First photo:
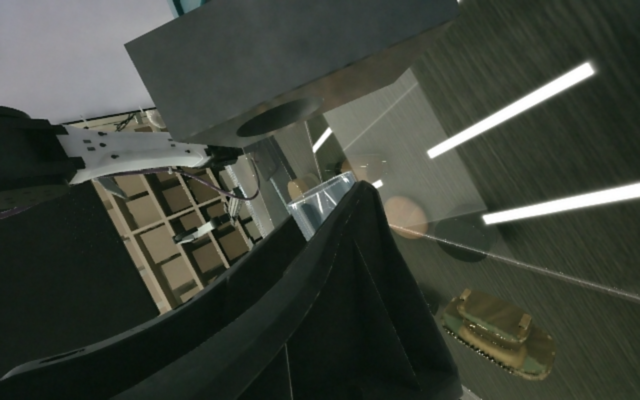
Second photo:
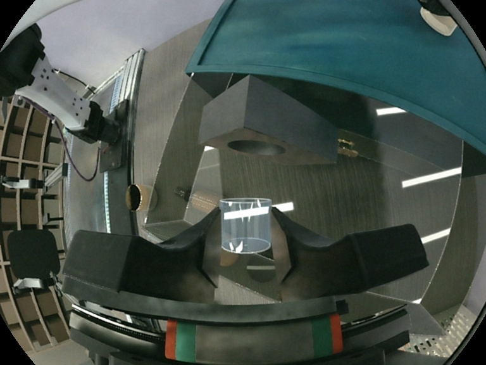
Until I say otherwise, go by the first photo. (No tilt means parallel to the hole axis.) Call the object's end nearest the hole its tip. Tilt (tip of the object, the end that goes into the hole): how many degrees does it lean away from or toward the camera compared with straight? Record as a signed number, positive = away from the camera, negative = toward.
3°

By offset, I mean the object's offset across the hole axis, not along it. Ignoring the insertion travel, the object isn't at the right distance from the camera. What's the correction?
Bring it closer to the camera.

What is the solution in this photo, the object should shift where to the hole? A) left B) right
A

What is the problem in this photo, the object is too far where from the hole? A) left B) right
B

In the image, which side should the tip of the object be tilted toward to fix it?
Right

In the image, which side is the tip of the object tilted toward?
Left
